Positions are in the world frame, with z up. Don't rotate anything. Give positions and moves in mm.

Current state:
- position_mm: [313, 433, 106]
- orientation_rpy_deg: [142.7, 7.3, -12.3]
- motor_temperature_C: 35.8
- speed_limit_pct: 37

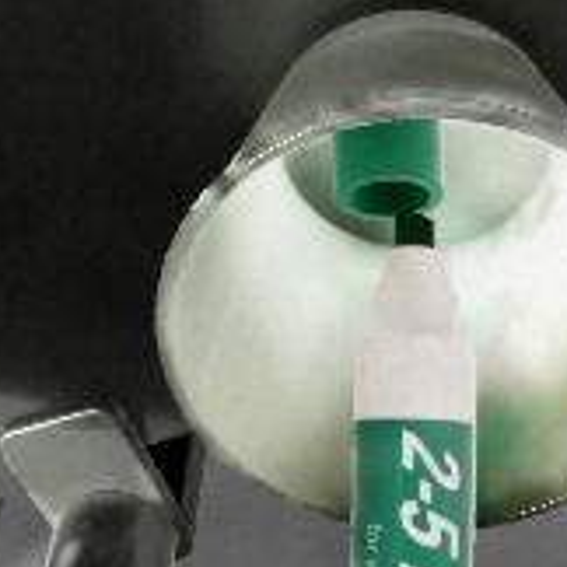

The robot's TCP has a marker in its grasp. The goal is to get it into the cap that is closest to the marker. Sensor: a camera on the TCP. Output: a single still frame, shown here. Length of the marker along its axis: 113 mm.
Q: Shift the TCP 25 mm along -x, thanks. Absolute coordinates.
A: [288, 433, 106]
